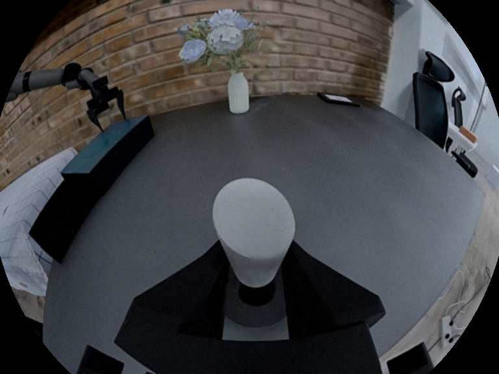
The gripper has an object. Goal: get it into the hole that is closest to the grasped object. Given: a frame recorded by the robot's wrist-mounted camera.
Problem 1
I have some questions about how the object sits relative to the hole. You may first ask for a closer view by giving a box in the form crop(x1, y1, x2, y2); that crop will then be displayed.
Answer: crop(170, 150, 380, 360)
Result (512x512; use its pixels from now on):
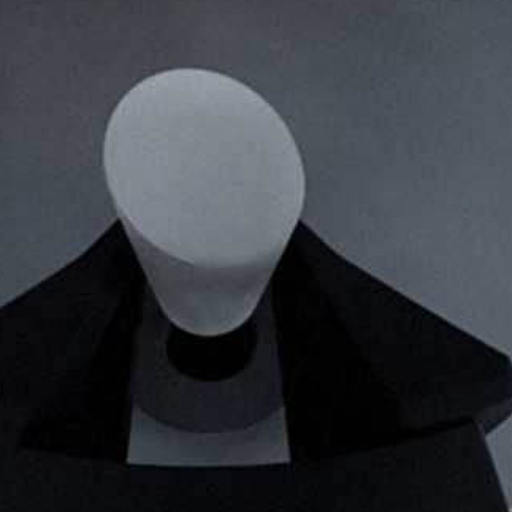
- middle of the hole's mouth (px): (209, 334)
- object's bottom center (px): (208, 287)
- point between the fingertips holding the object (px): (208, 220)
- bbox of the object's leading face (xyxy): [157, 241, 258, 335]
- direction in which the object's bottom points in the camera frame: [0.03, 0.64, 0.77]
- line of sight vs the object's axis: 14°
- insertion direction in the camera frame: [0.04, 0.72, 0.69]
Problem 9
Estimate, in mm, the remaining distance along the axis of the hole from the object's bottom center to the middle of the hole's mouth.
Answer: Unclear from nearly end-on: roughly 13 to 30 mm. A side view would settle it.
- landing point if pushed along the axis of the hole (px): (208, 304)
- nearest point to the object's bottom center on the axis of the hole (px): (209, 321)
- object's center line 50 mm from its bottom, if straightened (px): (206, 215)
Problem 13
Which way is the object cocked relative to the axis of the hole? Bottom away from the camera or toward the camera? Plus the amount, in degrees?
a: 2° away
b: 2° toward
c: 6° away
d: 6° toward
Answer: c
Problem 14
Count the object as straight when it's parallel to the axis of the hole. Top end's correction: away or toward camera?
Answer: away
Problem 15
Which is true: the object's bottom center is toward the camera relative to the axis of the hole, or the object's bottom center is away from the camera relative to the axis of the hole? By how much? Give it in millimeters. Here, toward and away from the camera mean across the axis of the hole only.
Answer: away, 12.2 mm
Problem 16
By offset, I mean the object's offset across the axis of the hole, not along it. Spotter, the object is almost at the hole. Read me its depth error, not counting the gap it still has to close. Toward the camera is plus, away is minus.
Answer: -12.2 mm
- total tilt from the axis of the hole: 6°
